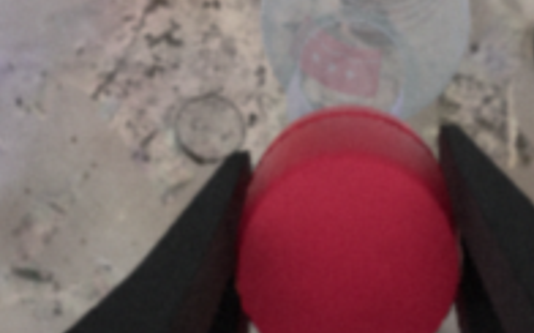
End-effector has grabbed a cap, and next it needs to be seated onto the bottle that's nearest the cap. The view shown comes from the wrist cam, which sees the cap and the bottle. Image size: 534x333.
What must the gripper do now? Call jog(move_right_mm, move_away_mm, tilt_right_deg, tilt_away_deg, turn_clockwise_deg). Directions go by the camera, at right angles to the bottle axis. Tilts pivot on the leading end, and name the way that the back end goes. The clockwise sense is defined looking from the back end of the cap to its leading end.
jog(-4.3, 1.3, -5, 7, 0)
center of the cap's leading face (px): [348, 202]
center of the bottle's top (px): [343, 106]
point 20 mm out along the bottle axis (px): [331, 157]
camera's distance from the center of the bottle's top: 14.7 cm
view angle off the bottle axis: 27°
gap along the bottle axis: 33.9 mm
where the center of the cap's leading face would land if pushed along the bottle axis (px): [364, 105]
